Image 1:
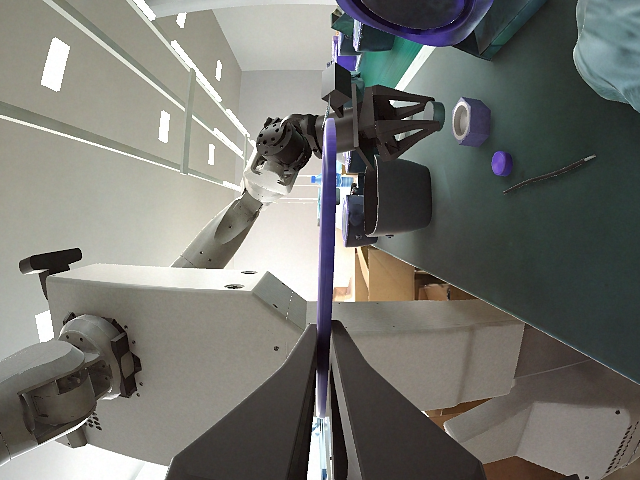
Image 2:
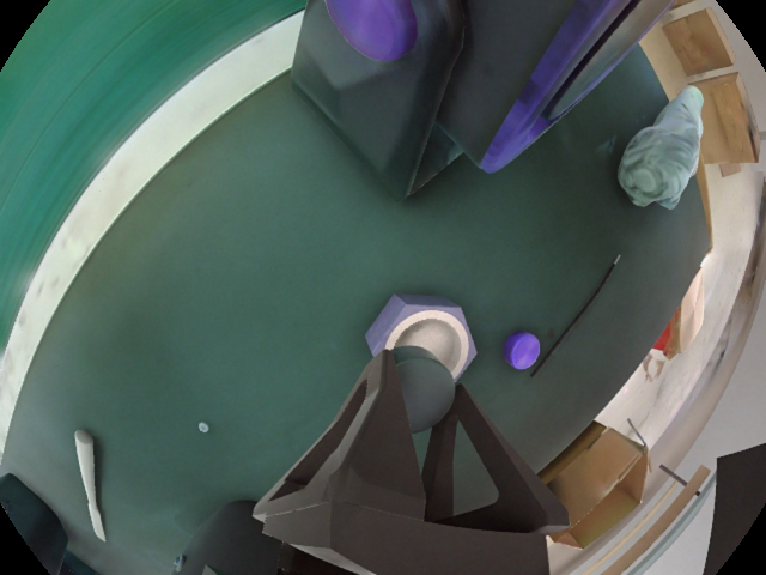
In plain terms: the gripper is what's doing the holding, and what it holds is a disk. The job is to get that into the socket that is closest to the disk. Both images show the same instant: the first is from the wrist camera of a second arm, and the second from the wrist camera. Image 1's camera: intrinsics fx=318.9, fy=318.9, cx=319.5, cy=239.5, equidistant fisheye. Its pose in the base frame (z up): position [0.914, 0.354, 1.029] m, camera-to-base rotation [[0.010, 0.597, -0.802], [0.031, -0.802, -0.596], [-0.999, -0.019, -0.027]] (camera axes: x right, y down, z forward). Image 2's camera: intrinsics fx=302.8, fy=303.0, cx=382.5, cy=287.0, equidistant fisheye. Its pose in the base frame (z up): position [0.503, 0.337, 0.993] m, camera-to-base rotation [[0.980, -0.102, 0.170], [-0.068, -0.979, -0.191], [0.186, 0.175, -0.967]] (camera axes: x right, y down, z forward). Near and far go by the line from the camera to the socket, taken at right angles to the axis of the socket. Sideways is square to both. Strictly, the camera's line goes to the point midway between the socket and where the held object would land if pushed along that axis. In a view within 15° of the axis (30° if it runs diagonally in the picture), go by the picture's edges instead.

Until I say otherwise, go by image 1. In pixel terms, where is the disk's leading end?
(439, 116)
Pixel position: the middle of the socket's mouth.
(460, 120)
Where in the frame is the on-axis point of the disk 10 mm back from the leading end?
(432, 115)
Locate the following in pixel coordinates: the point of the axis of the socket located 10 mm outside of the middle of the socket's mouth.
(453, 119)
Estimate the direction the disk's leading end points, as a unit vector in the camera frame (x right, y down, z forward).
[1.00, 0.02, 0.04]
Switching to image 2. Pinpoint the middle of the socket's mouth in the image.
(428, 354)
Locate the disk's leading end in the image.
(404, 383)
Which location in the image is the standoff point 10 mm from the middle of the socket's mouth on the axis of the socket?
(434, 361)
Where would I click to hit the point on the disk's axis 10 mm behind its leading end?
(410, 393)
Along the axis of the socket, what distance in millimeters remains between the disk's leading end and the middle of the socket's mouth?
21.5 mm
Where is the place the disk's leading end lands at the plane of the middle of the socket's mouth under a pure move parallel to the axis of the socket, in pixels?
(394, 364)
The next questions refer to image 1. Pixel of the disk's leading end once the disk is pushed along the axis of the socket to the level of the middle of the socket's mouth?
(454, 118)
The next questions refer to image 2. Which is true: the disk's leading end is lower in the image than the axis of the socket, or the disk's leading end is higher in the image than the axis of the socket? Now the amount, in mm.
4.6 mm lower
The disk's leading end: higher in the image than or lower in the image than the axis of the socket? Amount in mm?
4.6 mm lower
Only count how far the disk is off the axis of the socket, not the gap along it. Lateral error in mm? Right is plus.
-18.4 mm
